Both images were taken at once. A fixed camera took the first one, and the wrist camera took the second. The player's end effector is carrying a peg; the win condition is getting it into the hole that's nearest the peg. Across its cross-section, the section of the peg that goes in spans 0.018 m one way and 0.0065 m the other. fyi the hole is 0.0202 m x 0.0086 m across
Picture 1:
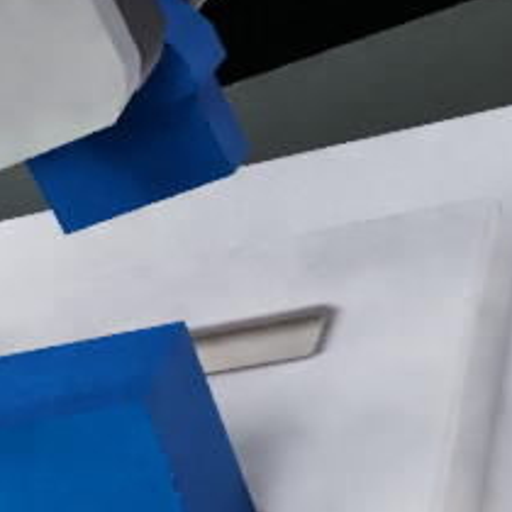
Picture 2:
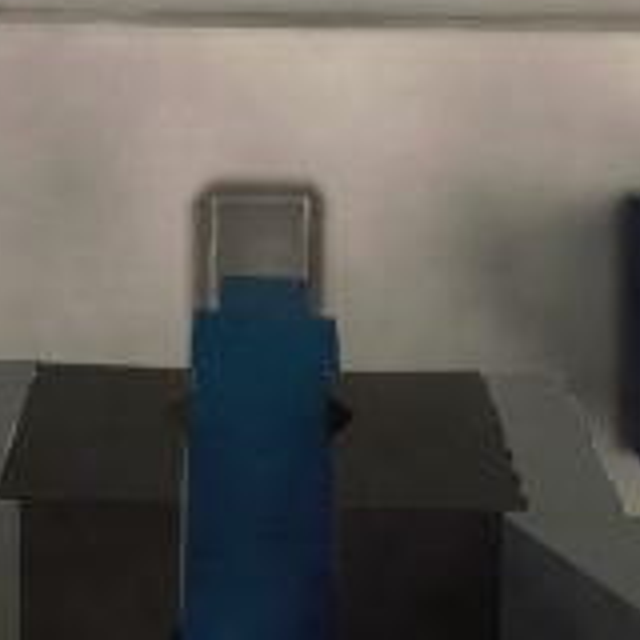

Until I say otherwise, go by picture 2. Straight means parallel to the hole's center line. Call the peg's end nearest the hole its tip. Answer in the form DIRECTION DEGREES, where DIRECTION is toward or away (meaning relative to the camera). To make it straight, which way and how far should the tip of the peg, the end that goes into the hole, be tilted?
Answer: away 7
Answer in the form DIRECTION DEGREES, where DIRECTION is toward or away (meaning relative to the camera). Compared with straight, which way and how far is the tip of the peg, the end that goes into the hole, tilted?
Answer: toward 7
